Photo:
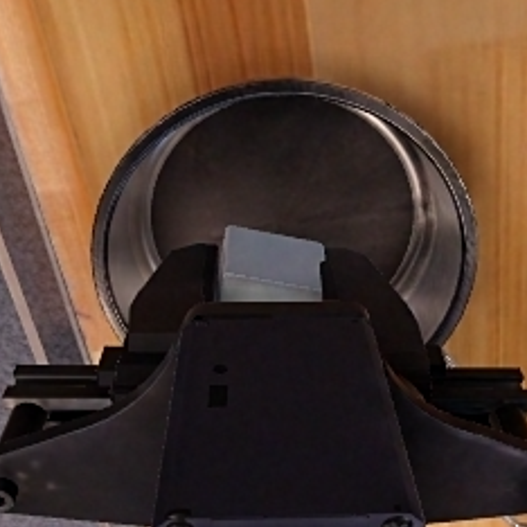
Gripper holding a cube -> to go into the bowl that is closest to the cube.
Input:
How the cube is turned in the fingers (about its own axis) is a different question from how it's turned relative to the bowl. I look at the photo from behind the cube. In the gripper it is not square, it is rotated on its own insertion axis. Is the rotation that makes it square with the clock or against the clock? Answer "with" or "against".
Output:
against
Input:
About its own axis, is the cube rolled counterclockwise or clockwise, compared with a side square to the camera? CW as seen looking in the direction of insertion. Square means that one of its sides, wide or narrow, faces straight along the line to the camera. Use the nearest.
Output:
clockwise
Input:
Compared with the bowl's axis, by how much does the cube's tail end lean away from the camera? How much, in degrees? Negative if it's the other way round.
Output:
1
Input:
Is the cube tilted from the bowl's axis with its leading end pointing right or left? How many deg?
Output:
0 deg
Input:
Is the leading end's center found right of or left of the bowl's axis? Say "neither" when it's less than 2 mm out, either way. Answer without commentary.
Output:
left
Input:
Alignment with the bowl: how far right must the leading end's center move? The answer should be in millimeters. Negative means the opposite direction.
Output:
4.8
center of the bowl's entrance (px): (284, 271)
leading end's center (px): (265, 275)
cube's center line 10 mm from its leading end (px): (265, 298)
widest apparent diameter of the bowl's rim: 358 px
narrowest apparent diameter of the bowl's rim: 312 px
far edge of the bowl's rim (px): (287, 410)
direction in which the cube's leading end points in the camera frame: [-0.03, -0.48, 0.88]
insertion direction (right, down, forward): [-0.02, -0.46, 0.89]
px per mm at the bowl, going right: 4.1
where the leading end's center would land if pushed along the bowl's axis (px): (265, 273)
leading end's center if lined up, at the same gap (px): (284, 273)
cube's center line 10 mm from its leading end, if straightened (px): (265, 297)
